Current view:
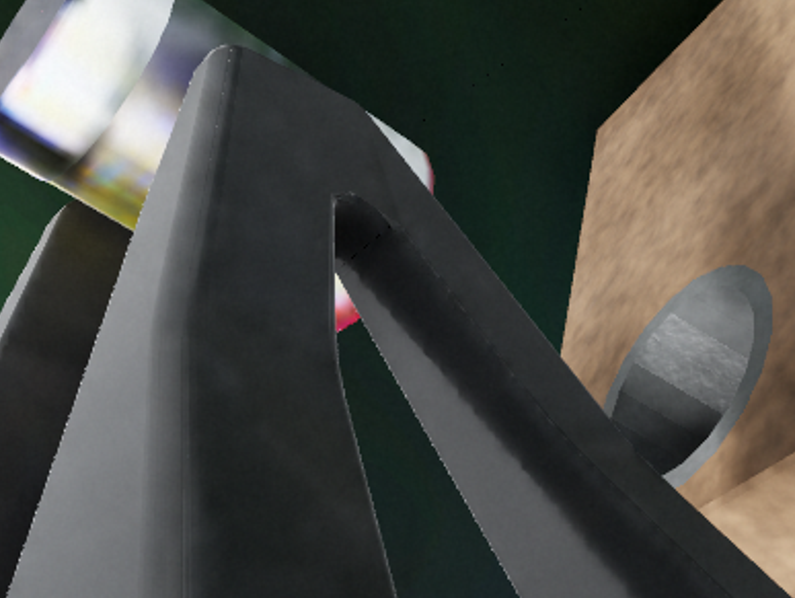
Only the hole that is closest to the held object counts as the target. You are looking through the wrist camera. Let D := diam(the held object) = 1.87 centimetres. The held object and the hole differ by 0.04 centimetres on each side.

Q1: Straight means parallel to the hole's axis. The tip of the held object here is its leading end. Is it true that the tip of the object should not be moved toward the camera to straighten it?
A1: No
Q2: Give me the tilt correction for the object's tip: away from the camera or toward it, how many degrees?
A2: Toward the camera, 18°
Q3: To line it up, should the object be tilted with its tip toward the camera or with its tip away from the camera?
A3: Tilt it 18° with its tip toward the camera.
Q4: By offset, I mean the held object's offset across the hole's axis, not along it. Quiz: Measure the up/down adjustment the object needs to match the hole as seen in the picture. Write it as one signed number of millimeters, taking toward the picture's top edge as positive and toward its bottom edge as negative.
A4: +3.3 mm
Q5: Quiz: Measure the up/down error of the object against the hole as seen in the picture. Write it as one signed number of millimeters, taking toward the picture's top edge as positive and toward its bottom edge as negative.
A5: -3.3 mm
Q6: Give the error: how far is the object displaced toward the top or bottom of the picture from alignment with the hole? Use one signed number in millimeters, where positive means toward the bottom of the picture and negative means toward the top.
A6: +3.3 mm
